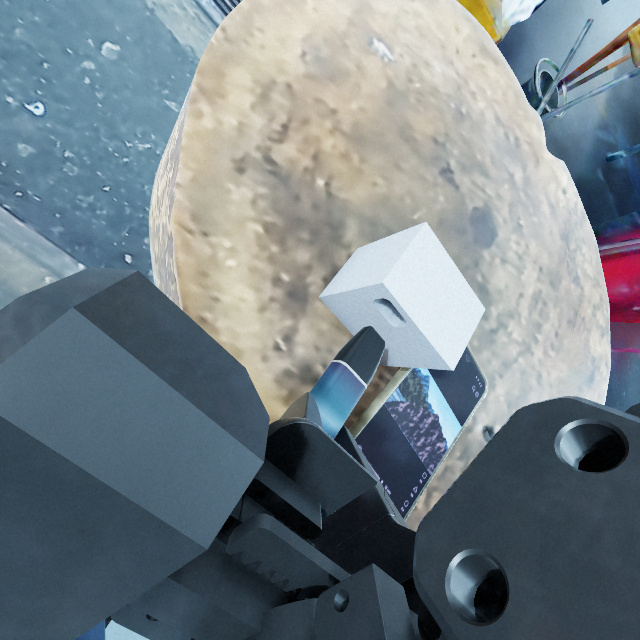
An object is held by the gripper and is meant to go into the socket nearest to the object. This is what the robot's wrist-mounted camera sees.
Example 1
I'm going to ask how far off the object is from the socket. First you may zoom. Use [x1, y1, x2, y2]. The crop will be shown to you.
[280, 270, 440, 430]
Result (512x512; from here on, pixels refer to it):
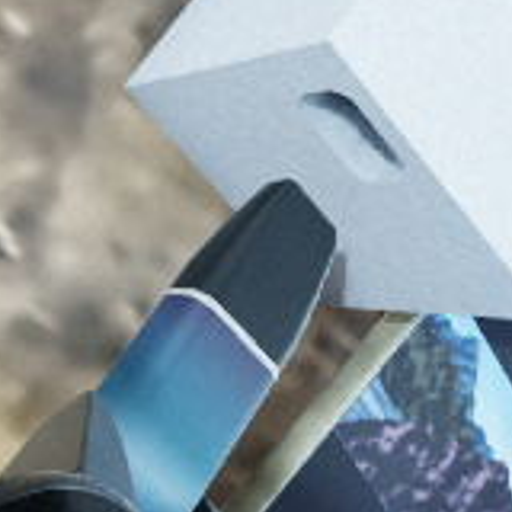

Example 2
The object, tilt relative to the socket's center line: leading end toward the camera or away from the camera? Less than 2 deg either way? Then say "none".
none

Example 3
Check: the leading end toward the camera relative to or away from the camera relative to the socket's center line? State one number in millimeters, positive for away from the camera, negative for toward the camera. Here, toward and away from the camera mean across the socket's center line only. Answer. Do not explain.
2.4

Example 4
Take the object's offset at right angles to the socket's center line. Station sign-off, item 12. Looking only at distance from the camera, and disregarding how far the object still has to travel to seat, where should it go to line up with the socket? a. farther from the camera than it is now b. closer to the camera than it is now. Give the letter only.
b

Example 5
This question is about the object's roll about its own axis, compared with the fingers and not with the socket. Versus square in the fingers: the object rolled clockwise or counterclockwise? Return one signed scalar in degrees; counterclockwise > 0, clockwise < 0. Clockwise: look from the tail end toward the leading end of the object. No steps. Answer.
-1

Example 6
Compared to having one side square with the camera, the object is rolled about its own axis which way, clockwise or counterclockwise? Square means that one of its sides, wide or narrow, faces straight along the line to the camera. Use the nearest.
clockwise

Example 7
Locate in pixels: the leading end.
(307, 206)

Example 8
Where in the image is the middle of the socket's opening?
(352, 138)

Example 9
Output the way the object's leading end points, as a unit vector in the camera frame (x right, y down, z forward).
[0.56, -0.71, 0.42]

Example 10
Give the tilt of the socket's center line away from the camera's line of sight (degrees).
59 deg

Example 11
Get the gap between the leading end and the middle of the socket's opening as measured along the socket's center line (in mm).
14.2 mm

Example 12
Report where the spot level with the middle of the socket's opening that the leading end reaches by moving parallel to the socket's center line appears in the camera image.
(349, 145)

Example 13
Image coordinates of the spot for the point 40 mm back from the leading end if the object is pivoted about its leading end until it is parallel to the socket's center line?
(175, 403)

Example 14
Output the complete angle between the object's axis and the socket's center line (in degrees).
1 deg
